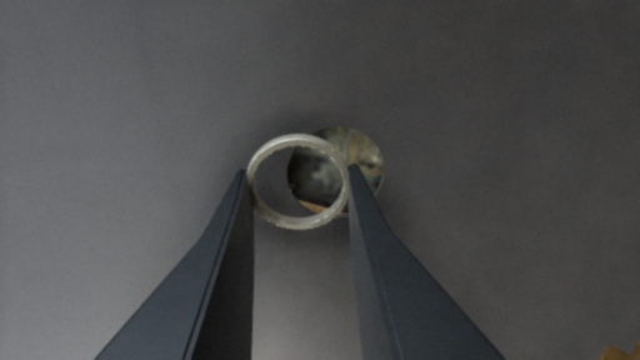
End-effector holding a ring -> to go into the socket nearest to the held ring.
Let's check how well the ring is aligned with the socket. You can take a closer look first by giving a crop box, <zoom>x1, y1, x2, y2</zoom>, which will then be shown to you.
<zoom>150, 40, 450, 340</zoom>
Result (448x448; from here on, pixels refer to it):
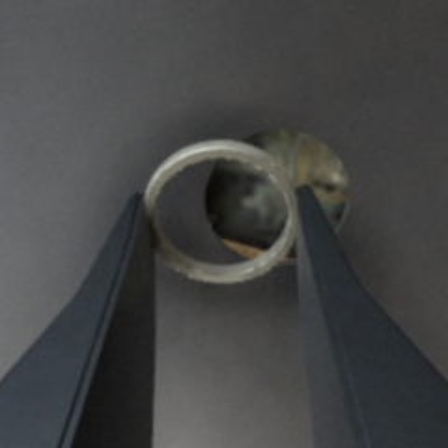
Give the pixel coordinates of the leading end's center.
(222, 211)
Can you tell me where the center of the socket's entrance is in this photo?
(277, 200)
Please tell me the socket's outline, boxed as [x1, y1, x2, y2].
[204, 129, 349, 266]
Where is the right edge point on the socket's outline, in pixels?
(349, 183)
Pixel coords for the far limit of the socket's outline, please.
(291, 264)
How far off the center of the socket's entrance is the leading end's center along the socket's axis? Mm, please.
6.6 mm
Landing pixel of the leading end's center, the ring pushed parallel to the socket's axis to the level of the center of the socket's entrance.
(221, 199)
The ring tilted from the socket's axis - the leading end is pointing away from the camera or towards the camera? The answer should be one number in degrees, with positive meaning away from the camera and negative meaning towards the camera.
-7.2
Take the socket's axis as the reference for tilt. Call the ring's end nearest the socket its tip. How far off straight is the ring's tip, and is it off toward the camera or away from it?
7.2°, toward the camera
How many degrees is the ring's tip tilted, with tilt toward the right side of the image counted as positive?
5.6°
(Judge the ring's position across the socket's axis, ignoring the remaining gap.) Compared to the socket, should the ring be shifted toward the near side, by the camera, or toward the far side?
Toward the far side, 3.2 mm.
